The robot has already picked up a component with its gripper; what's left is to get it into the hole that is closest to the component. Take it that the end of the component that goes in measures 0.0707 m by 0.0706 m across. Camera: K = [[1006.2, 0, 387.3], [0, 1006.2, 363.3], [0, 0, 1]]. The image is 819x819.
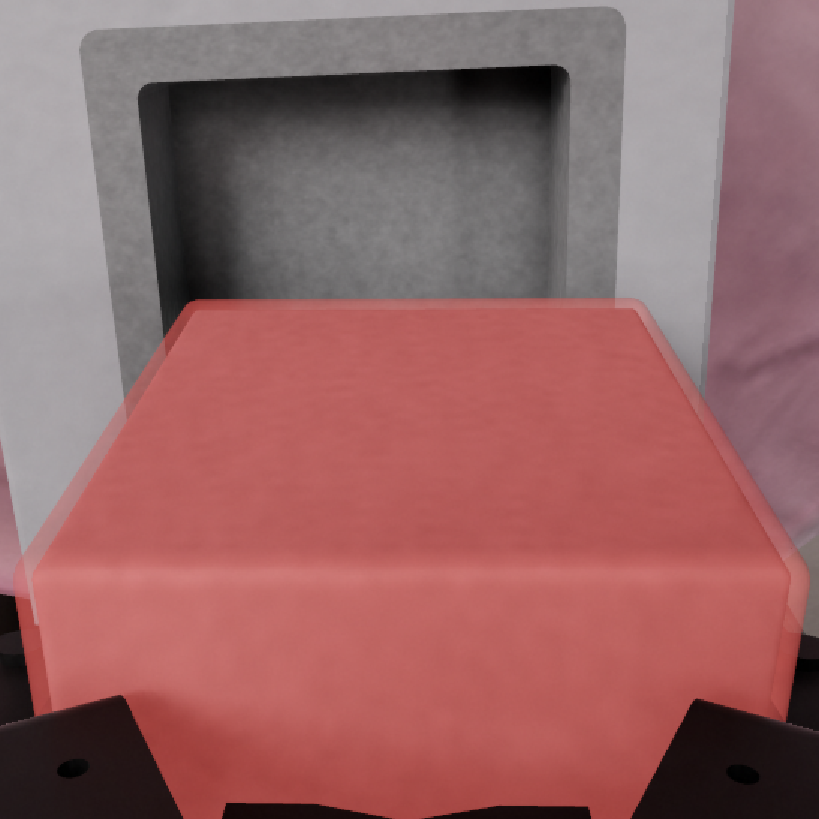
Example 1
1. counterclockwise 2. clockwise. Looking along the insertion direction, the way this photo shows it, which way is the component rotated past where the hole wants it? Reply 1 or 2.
2
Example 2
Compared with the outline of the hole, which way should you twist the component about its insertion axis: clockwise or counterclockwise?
Twist it counterclockwise.
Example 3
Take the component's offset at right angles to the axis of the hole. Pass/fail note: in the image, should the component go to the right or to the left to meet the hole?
To the left
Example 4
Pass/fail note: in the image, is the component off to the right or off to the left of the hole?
Off to the right
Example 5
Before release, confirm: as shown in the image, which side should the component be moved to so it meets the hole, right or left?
Left
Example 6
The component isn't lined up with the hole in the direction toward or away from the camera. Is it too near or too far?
Too far
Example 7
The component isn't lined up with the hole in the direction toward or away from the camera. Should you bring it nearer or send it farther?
Nearer
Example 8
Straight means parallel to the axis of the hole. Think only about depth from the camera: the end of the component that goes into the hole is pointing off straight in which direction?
Toward the camera
